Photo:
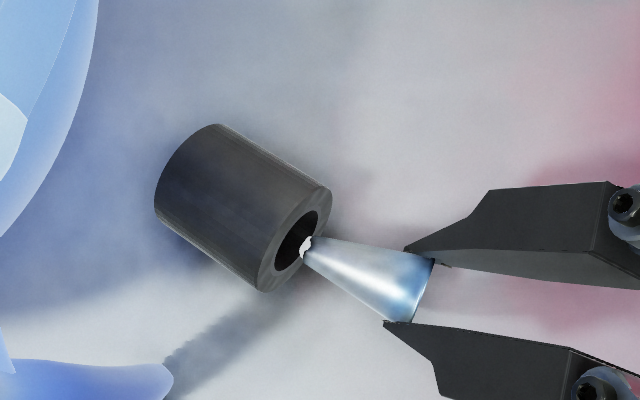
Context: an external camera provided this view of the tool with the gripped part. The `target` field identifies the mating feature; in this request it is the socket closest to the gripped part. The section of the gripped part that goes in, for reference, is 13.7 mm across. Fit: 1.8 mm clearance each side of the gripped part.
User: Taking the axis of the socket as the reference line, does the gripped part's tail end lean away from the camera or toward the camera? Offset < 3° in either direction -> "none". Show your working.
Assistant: If it were straight, the gripped part would be seen about 72° from end-on
It's seen about 80° from end-on
Its tail end leans 80 - 72 = 8° away from the camera, so its leading end points toward the camera
Final answer: Away
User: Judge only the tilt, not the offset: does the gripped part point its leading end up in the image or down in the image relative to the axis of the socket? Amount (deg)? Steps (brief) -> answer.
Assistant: Leading end at x=301, y=245
30 mm back along its center line: x=418, y=294
If it were straight, that would be at x=407, y=315
The difference has a component of 24.8 px up in the image
At about 4.36 px/mm, that's 24.8 / 4.36 = 5.7 mm
Its tail end leans asin(5.7 / 30) = 11° that way, so its leading end points down in the image
Final answer: Down, 11°
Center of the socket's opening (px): x=296, y=241
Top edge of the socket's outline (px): x=316, y=211
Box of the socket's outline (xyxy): [274, 210, 317, 271]
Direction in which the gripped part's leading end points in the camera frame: [-0.92, -0.36, 0.17]
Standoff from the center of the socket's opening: 1.7 mm
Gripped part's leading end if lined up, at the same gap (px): x=302, y=244
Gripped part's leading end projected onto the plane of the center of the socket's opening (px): x=296, y=242
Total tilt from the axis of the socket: 14°
